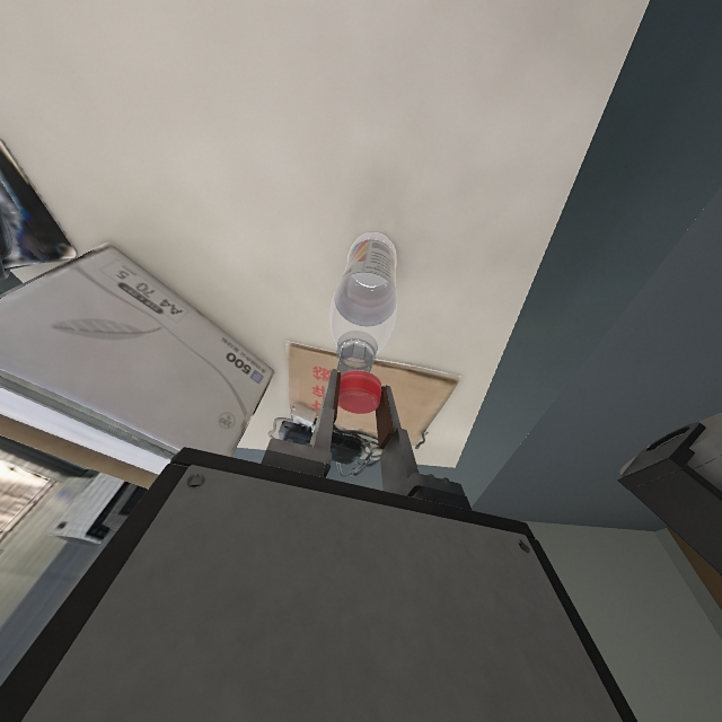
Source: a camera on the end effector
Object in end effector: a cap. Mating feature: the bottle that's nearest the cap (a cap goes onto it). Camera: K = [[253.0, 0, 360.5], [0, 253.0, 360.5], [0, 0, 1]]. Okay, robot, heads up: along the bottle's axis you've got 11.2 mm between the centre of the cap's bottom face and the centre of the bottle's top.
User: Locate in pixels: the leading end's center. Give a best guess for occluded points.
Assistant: x=359, y=382
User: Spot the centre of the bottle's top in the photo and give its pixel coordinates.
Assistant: x=353, y=368
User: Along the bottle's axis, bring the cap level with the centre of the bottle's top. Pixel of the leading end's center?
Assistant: x=361, y=371
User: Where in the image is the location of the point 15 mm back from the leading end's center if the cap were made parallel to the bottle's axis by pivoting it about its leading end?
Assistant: x=357, y=399
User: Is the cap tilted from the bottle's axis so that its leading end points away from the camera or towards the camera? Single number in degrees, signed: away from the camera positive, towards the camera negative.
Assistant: -7
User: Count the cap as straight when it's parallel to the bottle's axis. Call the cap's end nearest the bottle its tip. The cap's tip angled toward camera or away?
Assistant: toward
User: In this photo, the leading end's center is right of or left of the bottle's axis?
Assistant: right
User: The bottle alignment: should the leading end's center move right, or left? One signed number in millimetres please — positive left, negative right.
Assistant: 6.0
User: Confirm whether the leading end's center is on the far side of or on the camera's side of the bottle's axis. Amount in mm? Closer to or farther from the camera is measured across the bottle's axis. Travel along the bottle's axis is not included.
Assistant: far side, 2.3 mm
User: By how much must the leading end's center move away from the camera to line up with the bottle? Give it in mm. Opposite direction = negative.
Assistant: -2.3
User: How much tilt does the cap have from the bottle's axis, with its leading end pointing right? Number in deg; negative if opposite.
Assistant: 1
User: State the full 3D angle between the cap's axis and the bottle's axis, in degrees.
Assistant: 7°
